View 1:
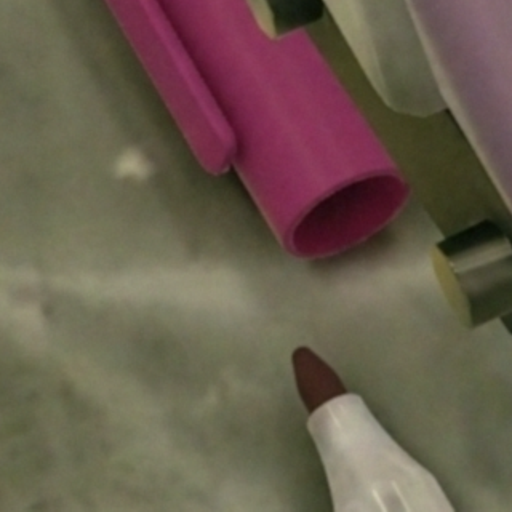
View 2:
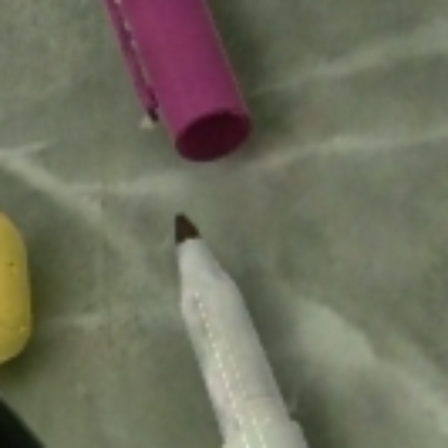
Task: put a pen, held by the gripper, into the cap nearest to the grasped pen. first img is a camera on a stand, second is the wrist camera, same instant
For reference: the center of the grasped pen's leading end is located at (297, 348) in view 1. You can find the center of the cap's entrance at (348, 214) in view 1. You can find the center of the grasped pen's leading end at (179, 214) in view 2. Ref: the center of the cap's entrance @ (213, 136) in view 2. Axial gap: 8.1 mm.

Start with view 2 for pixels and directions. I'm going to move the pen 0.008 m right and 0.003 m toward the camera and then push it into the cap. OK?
Yes. It's already straight, so go ahead.
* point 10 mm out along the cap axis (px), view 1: (412, 322)
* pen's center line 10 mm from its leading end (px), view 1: (361, 460)
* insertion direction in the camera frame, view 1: [-0.46, -0.76, 0.45]
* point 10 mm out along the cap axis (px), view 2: (235, 193)
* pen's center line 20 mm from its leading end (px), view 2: (223, 337)
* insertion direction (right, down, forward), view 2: [-0.27, -0.81, 0.52]
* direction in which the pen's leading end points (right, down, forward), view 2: [-0.28, -0.82, 0.50]
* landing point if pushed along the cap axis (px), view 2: (162, 168)
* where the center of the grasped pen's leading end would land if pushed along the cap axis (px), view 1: (247, 260)
